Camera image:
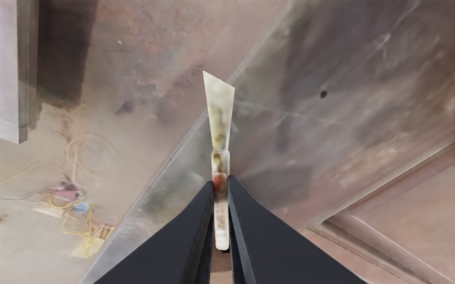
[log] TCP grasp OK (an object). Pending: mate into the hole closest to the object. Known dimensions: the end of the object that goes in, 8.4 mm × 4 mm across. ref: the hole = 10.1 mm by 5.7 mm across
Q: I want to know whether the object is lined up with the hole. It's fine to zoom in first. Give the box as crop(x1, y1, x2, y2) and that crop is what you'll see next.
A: crop(180, 184, 280, 284)
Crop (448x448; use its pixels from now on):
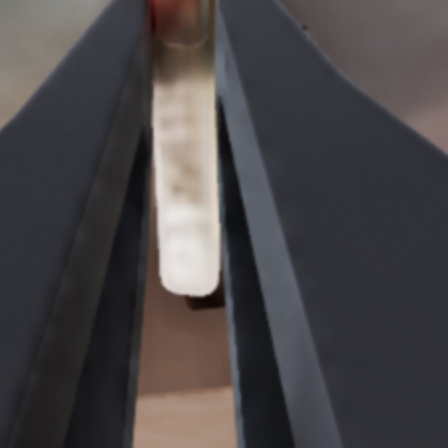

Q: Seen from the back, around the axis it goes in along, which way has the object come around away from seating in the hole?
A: Clockwise

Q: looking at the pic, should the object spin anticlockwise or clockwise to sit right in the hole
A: anticlockwise

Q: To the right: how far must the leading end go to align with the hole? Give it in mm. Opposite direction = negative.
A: 3.5

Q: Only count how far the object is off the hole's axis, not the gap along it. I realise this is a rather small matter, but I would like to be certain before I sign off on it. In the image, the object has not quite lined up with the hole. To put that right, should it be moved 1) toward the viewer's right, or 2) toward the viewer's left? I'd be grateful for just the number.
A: 1

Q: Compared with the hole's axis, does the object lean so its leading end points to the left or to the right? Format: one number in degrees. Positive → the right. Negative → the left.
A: -8

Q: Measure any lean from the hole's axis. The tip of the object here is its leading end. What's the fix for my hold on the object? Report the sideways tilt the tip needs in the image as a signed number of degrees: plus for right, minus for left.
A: 8°

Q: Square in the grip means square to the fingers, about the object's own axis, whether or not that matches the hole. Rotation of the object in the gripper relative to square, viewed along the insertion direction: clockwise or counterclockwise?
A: Clockwise

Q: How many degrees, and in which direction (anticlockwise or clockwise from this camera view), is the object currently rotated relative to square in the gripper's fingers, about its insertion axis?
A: 8°, clockwise

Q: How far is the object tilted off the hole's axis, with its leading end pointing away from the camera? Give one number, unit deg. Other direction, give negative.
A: -1

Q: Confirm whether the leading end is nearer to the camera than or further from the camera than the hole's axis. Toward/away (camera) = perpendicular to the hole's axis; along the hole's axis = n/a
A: Nearer

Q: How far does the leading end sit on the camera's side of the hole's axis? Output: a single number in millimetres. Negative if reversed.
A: 8.4
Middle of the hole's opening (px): (215, 290)
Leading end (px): (190, 284)
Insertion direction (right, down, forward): [0.13, 0.84, 0.52]
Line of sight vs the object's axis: 30°
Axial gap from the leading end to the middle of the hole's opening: 19.3 mm
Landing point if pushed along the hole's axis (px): (208, 349)
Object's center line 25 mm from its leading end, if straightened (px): (161, 182)
